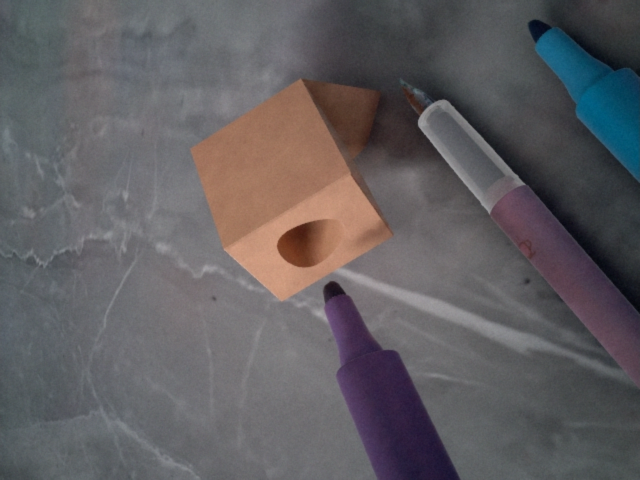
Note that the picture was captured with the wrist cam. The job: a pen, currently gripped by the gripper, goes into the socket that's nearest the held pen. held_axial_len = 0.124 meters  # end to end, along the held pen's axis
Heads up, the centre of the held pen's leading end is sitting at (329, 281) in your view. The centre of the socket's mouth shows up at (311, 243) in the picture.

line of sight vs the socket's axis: 52 degrees
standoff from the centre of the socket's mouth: 9.2 mm
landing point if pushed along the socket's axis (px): (317, 254)
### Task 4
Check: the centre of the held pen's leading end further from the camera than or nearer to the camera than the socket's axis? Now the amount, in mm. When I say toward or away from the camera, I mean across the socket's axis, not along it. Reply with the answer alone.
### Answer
5.3 mm further
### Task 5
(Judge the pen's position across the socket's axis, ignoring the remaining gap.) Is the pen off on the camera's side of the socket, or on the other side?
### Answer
the other side
